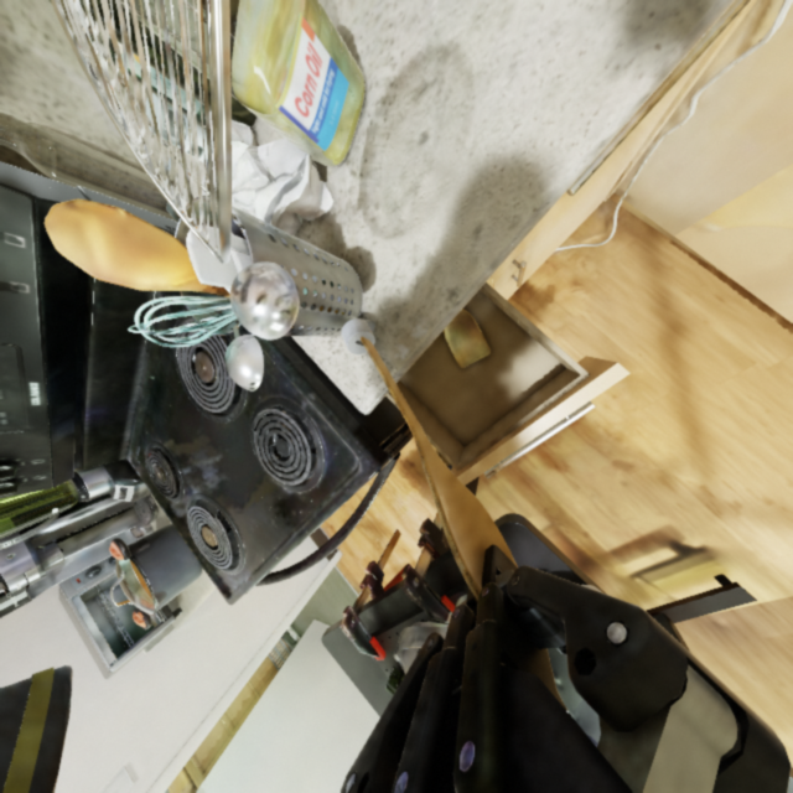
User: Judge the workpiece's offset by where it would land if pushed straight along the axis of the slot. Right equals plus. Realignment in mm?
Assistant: -6.9 mm

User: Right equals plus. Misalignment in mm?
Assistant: 6.9 mm

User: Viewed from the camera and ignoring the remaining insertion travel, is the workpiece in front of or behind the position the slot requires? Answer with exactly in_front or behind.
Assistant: in_front

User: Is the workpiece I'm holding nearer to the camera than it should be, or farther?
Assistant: It's nearer than it should be.

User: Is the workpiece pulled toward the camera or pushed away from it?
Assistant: pulled

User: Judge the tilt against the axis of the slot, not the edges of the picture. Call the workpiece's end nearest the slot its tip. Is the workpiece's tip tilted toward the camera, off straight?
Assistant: No.

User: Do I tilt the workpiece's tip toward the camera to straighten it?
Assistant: Yes.

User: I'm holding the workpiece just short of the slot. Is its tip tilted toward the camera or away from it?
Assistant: Away from the camera.
